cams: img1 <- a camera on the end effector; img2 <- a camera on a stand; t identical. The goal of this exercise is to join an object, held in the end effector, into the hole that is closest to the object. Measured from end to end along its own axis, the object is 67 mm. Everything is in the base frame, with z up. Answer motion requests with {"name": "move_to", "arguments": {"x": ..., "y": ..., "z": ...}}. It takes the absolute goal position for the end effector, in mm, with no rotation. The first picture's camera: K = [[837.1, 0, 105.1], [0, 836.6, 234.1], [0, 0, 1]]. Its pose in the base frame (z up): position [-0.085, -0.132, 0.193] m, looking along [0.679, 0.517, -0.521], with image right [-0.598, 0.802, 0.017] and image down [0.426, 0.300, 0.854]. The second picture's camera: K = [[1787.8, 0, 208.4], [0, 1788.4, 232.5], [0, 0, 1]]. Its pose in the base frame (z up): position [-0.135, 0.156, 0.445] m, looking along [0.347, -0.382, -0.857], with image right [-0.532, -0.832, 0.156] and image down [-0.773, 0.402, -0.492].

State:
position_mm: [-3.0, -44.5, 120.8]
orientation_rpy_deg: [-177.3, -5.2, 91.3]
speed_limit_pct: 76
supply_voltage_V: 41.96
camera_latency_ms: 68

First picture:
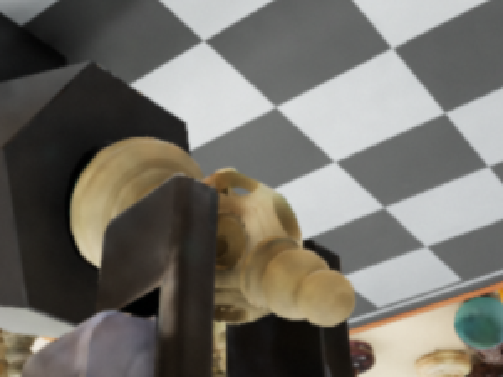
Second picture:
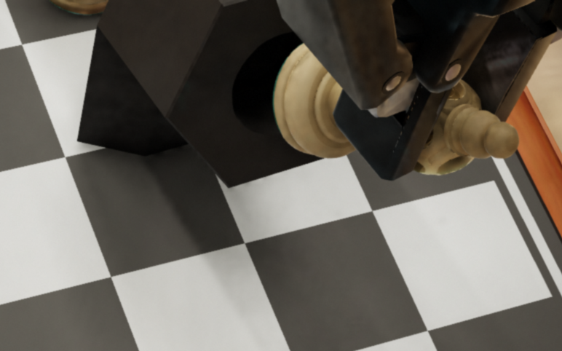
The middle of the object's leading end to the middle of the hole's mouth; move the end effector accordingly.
{"name": "move_to", "arguments": {"x": 5.5, "y": -42.4, "z": 116.0}}

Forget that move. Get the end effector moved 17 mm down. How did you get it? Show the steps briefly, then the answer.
Now at [-3.0, -44.5, 120.8]
Move by [0.0, 0.0, -17.0]
x: -3.0 + 0.0 = -3.0
y: -44.5 + 0.0 = -44.5
z: 120.8 - 17.0 = 103.8
Final answer: {"name": "move_to", "arguments": {"x": -3.0, "y": -44.5, "z": 103.8}}
